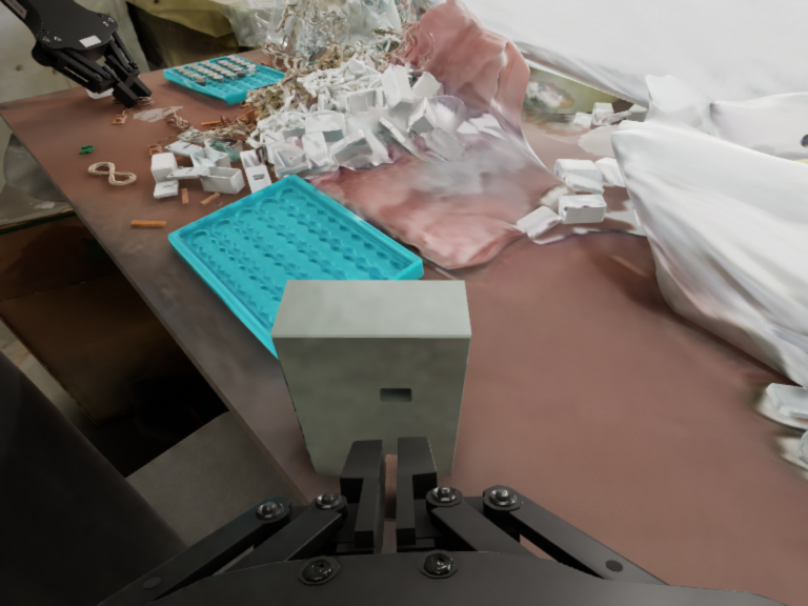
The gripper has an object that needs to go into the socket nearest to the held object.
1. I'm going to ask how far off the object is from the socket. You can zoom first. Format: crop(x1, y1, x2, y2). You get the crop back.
crop(260, 320, 530, 590)
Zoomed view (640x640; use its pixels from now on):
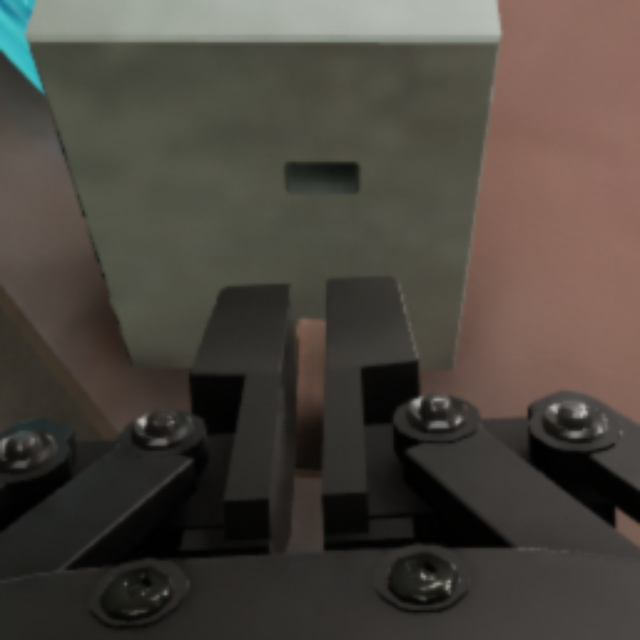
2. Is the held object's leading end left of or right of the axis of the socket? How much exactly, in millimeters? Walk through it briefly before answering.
Leading end at [315, 323], socket at [322, 178]
Gap along the axis ≈ 15.2 mm
Pushed straight in, it lands at [319, 211]
Its miss has a component of 1.7 px left
Scale that way ≈ 7.97 px/mm
Offset = 1.7 / 7.97 = 0.2 mm
Answer: left, 0.2 mm
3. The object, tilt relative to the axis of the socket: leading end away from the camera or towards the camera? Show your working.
If it were straight, the object would be seen about 62° from end-on
It's seen about 40° from end-on
Its back end leans 62 - 40 = 22° towards the camera, so its leading end points away from the camera
Answer: away
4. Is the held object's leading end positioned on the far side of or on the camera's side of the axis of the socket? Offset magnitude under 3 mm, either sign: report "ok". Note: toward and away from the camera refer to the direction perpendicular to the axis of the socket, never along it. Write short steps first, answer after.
Leading end at [315, 323], socket at [322, 178]
Gap along the axis ≈ 15.2 mm
Pushed straight in, it lands at [319, 211]
Its miss has a component of 33.6 px away from the camera
Scale that way ≈ 4.58 px/mm
Offset = 33.6 / 4.58 = 7.3 mm
Answer: far side
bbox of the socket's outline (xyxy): [283, 162, 359, 193]
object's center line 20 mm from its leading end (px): [313, 461]
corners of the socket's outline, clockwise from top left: [283, 162], [359, 162], [359, 193], [285, 193]
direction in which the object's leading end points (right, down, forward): [-0.01, -0.35, 0.93]
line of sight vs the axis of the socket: 55°
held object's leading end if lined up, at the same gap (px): [318, 291]
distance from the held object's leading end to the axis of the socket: 7.3 mm
